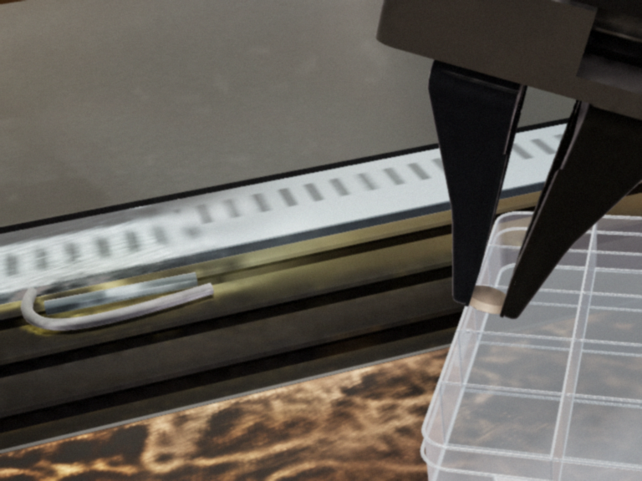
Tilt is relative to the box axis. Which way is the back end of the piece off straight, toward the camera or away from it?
Away from the camera, by 7°.
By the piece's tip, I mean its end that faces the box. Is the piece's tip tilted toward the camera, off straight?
Yes.
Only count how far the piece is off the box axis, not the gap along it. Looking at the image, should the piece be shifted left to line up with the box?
No
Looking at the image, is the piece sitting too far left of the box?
Yes
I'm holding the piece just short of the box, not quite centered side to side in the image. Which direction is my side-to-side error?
Leftward.
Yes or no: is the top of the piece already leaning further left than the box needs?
no
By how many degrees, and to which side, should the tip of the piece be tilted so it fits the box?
16° to the right
